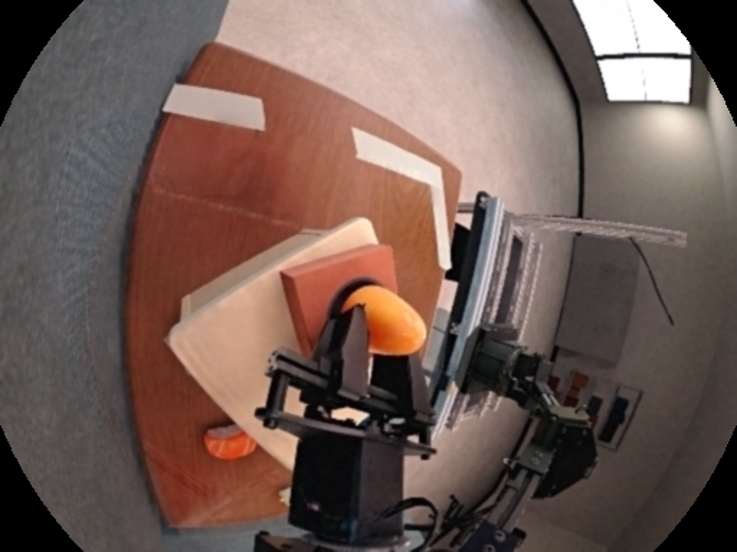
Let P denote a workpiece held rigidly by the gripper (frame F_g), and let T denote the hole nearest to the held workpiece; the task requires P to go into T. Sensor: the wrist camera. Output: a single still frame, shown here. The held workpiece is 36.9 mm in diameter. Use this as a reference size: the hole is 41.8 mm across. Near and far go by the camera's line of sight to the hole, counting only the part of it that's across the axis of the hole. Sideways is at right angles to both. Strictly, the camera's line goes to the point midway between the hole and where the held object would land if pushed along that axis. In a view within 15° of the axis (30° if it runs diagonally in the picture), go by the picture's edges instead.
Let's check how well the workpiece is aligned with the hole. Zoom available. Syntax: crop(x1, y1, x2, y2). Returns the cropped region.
crop(320, 250, 480, 410)
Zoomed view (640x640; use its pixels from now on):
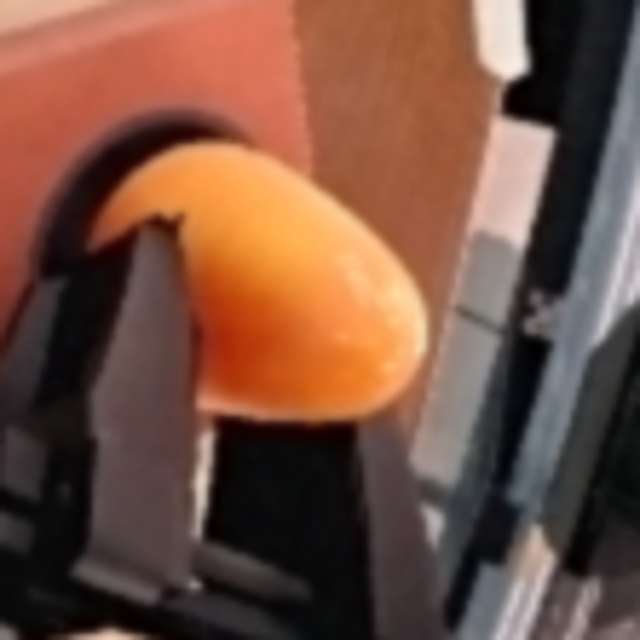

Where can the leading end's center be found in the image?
(196, 268)

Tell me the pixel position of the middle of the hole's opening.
(164, 261)

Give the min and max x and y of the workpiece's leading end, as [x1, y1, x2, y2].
[81, 143, 301, 388]

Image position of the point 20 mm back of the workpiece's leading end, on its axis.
(272, 302)

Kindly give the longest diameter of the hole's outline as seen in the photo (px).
282

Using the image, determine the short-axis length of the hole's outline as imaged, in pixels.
219

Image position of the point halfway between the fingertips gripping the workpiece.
(211, 302)

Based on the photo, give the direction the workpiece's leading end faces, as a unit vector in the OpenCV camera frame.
[-0.49, -0.09, 0.87]

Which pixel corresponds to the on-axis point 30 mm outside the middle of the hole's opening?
(301, 325)

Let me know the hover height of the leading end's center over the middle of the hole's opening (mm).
6.2

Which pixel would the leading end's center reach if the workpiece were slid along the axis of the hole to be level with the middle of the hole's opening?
(171, 256)

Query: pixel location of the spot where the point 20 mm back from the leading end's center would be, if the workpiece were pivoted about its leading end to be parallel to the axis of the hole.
(289, 310)

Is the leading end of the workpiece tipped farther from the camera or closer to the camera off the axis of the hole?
Farther

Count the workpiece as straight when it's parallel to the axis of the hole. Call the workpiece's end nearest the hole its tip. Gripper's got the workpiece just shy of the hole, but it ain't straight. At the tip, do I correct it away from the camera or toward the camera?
Toward

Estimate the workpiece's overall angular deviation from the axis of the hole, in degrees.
9
